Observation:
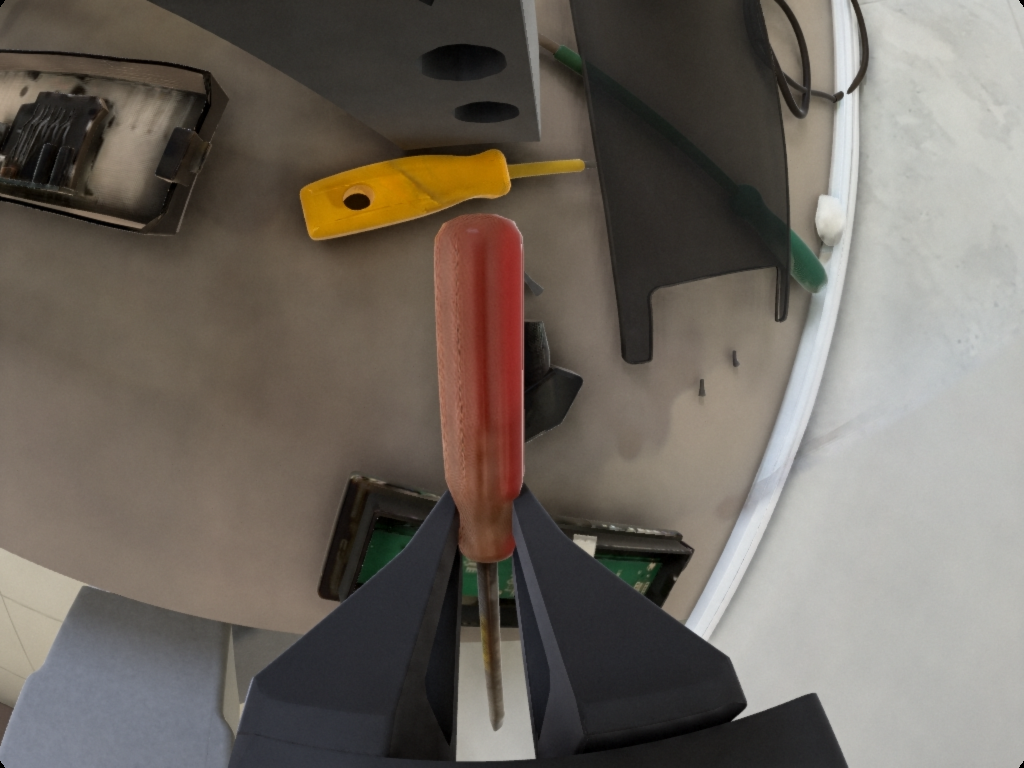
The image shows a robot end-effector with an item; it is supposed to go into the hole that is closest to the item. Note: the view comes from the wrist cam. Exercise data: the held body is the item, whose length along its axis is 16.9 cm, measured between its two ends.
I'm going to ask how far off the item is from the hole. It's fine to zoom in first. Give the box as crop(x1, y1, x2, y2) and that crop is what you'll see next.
crop(250, 0, 800, 550)
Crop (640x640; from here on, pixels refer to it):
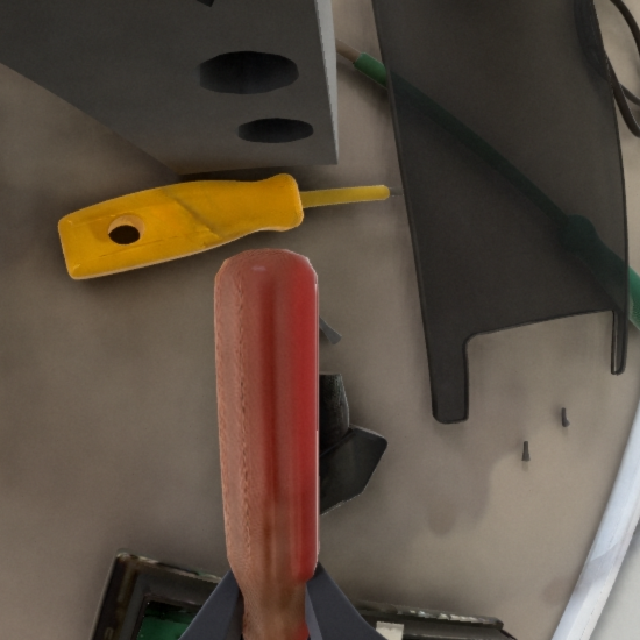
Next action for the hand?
Move the item 3.6 mm to the left and 1.5 mm further from the camera. Then guide it straight in.
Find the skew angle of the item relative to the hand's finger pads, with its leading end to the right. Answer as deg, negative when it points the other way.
0
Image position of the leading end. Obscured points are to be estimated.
(266, 248)
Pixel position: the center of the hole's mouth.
(246, 74)
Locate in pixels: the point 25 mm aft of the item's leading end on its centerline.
(268, 390)
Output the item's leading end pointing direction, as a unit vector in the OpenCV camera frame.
[-0.01, -0.96, -0.28]
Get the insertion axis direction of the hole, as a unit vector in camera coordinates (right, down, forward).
[-0.01, -0.96, -0.27]
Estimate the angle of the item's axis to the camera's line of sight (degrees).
84
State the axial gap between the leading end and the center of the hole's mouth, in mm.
34.1
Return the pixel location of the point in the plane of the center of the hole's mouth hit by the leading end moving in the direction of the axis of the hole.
(265, 70)
